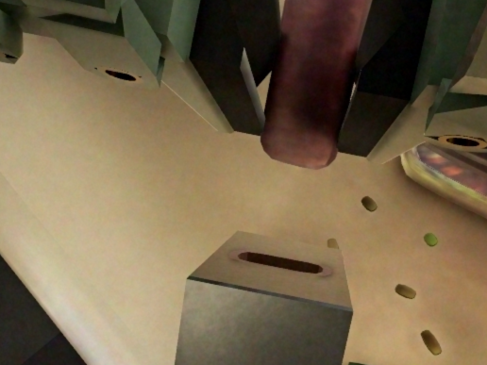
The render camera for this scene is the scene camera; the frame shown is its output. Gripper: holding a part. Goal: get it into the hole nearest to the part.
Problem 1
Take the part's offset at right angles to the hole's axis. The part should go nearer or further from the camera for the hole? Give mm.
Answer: Further, 2.6 mm.
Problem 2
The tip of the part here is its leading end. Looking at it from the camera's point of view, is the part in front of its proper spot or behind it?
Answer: front
